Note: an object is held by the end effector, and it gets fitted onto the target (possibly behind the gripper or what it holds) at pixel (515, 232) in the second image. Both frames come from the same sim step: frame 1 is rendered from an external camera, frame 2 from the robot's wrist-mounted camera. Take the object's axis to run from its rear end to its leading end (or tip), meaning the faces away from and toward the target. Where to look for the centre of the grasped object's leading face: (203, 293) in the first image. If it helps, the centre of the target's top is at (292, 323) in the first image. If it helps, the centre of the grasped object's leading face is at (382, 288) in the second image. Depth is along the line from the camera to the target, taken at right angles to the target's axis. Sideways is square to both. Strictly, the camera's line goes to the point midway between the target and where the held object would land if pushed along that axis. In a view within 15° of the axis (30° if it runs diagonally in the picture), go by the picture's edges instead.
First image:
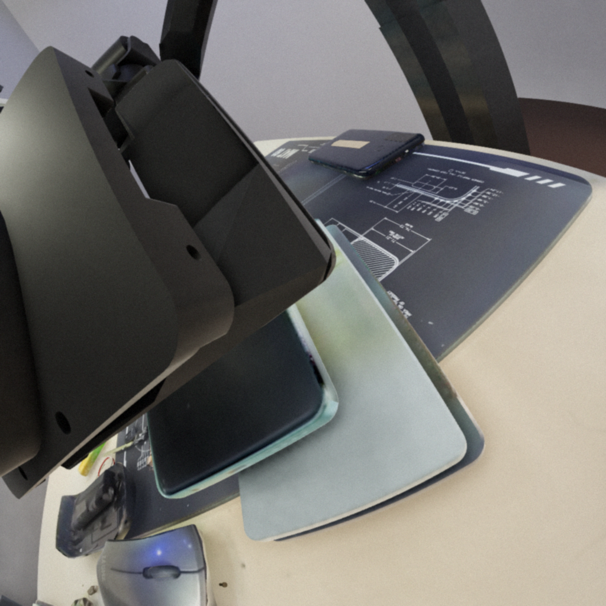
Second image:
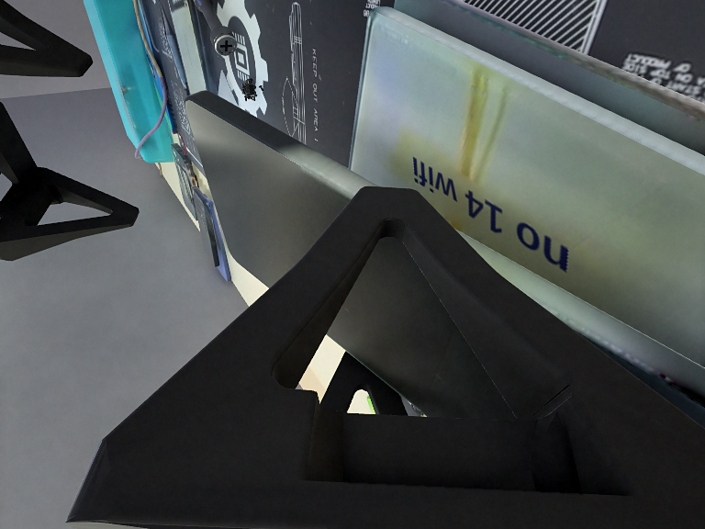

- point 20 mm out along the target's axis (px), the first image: (266, 293)
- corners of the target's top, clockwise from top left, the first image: (229, 275), (317, 216), (474, 450), (243, 543)
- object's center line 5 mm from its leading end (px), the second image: (372, 297)
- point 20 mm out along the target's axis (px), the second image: (467, 254)
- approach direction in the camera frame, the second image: [0.82, -0.33, 0.46]
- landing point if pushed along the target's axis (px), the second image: (442, 261)
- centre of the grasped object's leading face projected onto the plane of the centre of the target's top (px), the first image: (240, 329)

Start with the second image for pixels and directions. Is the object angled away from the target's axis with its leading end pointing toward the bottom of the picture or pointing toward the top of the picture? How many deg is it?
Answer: up, 16.4°

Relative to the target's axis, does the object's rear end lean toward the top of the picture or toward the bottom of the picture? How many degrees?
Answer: down, 16.4°

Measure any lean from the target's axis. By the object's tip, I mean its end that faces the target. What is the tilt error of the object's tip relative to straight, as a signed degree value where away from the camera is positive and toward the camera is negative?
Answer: +3.6°

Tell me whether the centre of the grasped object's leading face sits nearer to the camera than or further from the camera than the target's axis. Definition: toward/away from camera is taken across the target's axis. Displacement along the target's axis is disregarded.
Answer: further

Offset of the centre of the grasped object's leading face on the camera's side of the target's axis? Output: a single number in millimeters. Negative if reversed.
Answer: -34.4

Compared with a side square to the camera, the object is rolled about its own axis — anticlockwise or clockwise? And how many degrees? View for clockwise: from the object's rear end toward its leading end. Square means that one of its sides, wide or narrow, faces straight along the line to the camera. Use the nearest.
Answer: anticlockwise, 20.7°

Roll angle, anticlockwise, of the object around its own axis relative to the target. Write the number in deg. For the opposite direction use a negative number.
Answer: -0.1
